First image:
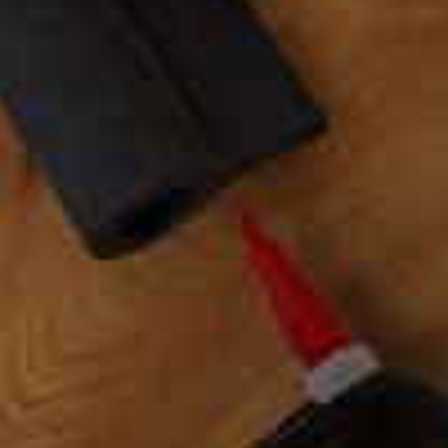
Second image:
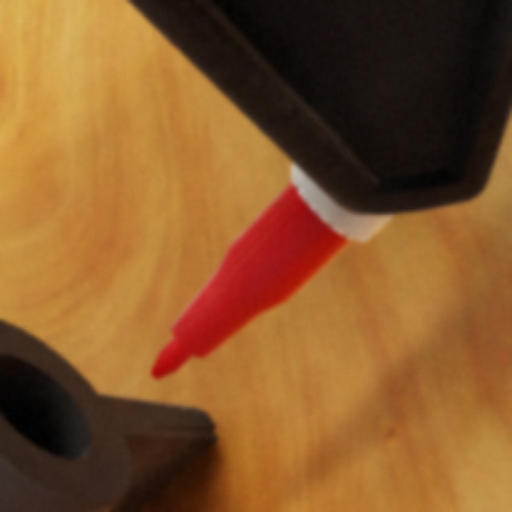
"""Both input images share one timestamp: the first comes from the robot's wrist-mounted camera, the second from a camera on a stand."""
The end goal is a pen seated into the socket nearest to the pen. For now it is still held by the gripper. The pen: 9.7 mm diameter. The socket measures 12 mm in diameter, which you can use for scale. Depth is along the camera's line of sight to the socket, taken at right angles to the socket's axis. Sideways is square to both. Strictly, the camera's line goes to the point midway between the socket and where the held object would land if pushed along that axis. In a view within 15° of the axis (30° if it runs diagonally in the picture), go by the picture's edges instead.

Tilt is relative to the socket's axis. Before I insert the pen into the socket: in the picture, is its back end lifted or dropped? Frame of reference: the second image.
Lifted

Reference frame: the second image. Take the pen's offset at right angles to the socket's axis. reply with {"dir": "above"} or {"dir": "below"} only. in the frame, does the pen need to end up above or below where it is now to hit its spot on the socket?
{"dir": "above"}

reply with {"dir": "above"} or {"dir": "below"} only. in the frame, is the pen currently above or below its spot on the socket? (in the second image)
{"dir": "below"}

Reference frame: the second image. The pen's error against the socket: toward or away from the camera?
Away

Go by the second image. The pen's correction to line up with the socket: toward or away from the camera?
Toward

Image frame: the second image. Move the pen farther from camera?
No
